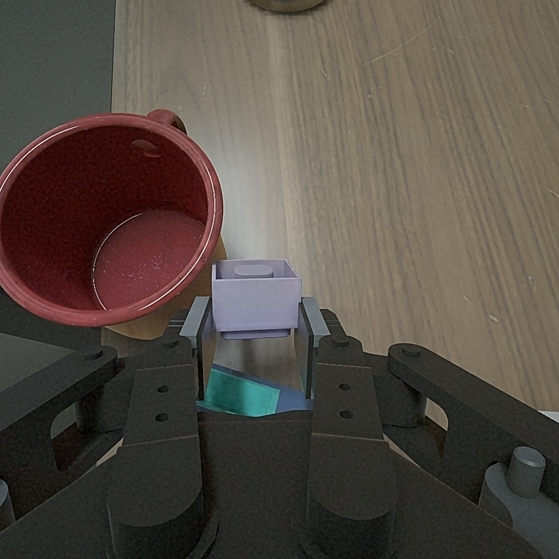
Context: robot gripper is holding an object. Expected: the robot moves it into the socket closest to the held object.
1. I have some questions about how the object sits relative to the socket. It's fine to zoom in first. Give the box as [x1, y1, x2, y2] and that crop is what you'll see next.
[70, 240, 350, 520]
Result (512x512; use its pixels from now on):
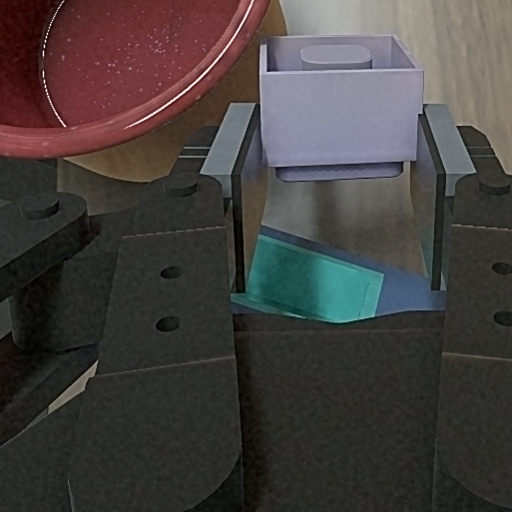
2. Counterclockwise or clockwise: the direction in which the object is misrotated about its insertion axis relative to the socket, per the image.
counterclockwise
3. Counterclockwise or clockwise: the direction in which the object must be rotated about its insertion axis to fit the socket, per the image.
clockwise
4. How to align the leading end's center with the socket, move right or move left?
Left
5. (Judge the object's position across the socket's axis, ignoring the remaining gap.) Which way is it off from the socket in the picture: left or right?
Right
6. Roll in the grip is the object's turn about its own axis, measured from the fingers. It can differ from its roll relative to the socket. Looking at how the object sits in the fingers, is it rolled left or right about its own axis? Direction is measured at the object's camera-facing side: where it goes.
Right
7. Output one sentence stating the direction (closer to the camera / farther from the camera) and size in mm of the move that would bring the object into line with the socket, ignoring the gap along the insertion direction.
Move it 2.1 mm farther from the camera.
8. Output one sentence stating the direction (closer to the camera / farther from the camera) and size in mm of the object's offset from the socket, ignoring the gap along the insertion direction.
The object is 2.1 mm closer to the camera.
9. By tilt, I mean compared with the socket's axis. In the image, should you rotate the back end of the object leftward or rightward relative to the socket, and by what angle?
Rightward, 15°
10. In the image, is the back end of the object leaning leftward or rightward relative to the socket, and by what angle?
Leftward, 15°
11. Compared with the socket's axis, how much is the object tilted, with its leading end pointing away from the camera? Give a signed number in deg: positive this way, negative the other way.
9
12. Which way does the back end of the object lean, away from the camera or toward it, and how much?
Toward the camera, 9 degrees.
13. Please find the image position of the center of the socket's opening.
(296, 279)
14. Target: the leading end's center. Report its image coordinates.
(335, 155)
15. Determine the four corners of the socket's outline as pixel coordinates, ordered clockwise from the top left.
(248, 235), (371, 275), (354, 334), (205, 285)
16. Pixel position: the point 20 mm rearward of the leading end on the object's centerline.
(335, 68)
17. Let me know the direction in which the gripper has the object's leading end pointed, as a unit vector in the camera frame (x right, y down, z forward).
[-0.02, 0.96, 0.27]
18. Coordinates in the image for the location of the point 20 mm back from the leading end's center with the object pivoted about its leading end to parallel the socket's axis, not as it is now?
(361, 69)
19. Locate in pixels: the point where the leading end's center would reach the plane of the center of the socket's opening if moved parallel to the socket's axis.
(298, 284)
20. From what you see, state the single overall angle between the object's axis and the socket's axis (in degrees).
18 degrees
